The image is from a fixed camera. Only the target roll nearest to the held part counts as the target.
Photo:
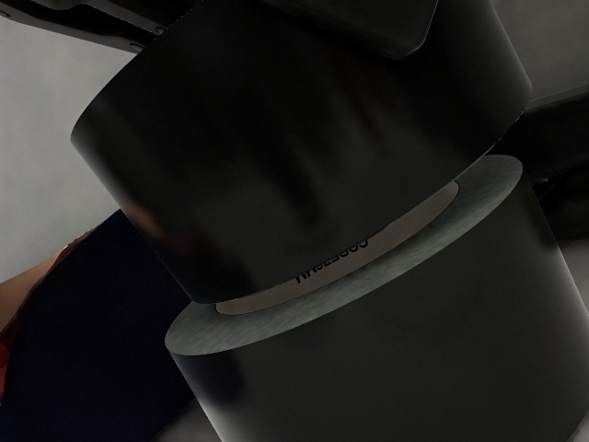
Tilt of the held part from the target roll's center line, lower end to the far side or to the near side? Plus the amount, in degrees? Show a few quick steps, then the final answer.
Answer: Lower end at (342, 185)
50 mm back along its center line: (251, 40)
If it were straight, that would be at (266, 35)
The difference has a component of 4.1 px to the near side
At about 0.9 px/mm, that's 4.1 / 0.9 = 4.6 mm
Its top leans asin(4.6 / 50) = 5° that way, so its lower end points to the far side
=> 5° to the far side
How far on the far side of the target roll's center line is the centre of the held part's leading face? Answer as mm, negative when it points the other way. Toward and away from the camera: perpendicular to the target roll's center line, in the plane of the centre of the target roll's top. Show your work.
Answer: Lower end at (342, 185), target roll at (331, 240)
Gap along the axis ≈ 12.1 mm
Pushed straight on, it lands at (360, 219)
Its miss has a component of 5.4 px to the far side
Scale that way ≈ 0.65 px/mm
Offset = 5.4 / 0.65 = 8.3 mm
=> +8.3
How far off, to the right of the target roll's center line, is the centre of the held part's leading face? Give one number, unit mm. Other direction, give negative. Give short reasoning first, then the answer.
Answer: Lower end at (342, 185), target roll at (331, 240)
Gap along the axis ≈ 12.1 mm
Pushed straight on, it lands at (360, 219)
Its miss has a component of 34.9 px right
Scale that way ≈ 3.29 px/mm
Offset = 34.9 / 3.29 = 10.6 mm
=> +10.6
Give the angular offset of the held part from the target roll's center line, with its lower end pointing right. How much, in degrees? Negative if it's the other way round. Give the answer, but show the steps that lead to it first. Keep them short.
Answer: Lower end at (342, 185)
50 mm back along its center line: (251, 40)
If it were straight, that would be at (266, 35)
The difference has a component of 16.2 px left
At about 3.46 px/mm, that's 16.2 / 3.46 = 4.7 mm
Its top leans asin(4.7 / 50) = 5° that way, so its lower end points right
=> +5
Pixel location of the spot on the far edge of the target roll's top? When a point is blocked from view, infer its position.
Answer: (323, 213)
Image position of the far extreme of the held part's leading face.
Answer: (325, 164)
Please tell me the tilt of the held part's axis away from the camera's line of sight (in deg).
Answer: 78
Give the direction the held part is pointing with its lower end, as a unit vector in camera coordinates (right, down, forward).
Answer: [0.55, 0.81, 0.21]
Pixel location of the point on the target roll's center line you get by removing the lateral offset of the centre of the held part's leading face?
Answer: (312, 204)
